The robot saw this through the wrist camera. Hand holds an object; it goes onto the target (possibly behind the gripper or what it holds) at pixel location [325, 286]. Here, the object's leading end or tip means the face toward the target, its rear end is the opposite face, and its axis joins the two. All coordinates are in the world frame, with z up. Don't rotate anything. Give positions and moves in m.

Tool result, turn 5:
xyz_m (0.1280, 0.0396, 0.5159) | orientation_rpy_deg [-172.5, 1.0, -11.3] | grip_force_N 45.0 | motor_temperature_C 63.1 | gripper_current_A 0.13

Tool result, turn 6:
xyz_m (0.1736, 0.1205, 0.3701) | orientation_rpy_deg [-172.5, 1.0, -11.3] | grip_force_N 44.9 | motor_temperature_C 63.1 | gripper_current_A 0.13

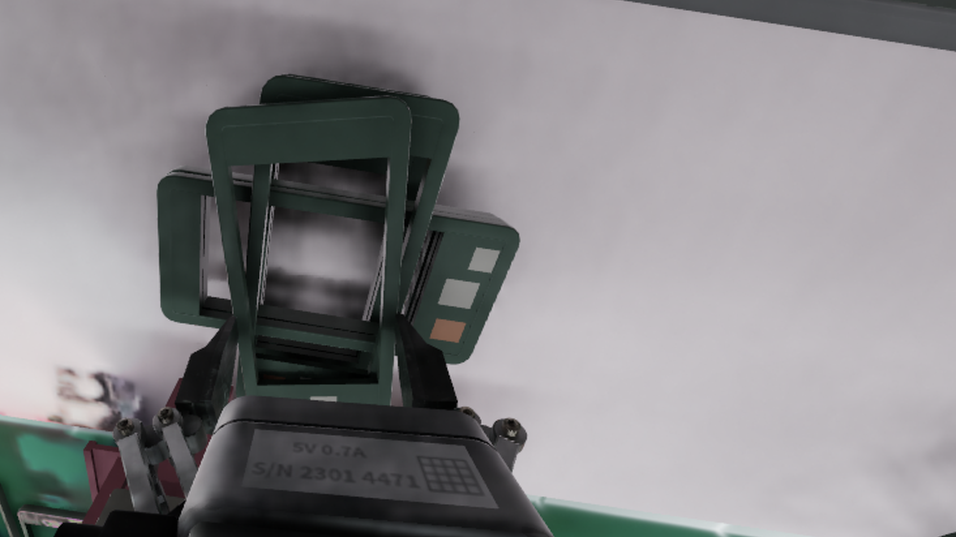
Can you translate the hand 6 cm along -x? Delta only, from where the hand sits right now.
(-0.0600, 0.0000, 0.0000)
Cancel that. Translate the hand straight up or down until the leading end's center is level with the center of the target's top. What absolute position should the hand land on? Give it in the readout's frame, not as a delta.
(0.1736, 0.1205, 0.3690)
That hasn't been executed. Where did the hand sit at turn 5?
(0.1280, 0.0396, 0.5159)
